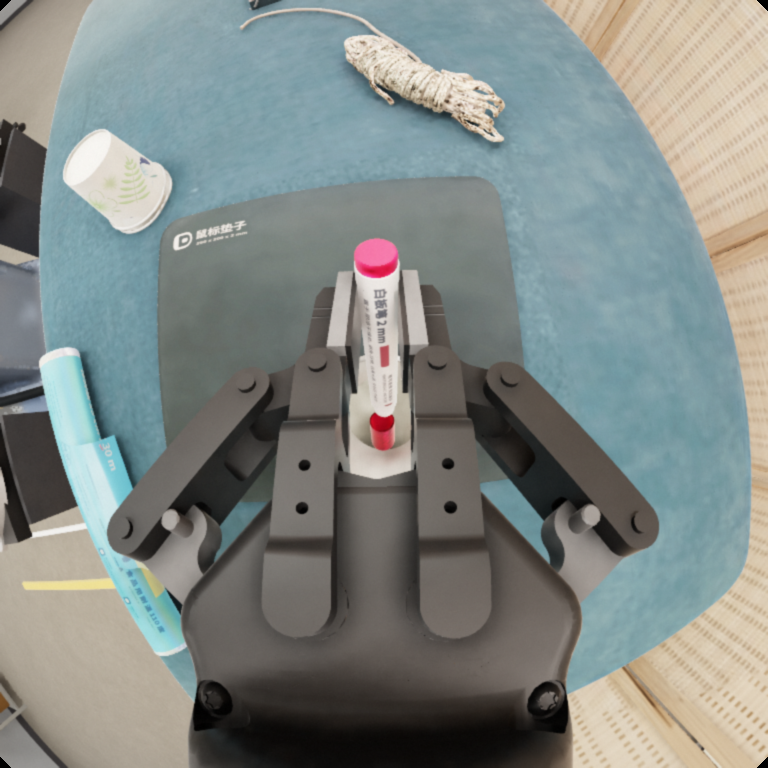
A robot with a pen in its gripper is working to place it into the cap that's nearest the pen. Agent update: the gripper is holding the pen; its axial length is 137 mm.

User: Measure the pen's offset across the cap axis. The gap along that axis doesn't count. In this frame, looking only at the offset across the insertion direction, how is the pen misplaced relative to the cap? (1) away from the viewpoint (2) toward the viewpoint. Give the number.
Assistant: 1
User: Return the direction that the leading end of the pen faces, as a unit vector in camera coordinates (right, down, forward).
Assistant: [0.02, 0.43, 0.90]
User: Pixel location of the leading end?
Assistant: x=384, y=415
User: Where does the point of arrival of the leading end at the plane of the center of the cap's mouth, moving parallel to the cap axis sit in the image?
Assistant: x=384, y=418
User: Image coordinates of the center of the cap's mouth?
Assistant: x=382, y=420
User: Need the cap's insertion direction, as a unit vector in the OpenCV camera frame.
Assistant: [0.02, 0.54, 0.84]
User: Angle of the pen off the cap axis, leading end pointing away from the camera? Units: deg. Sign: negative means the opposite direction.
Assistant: 7
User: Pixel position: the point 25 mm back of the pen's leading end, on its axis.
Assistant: x=383, y=399
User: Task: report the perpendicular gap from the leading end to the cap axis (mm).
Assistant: 2.5
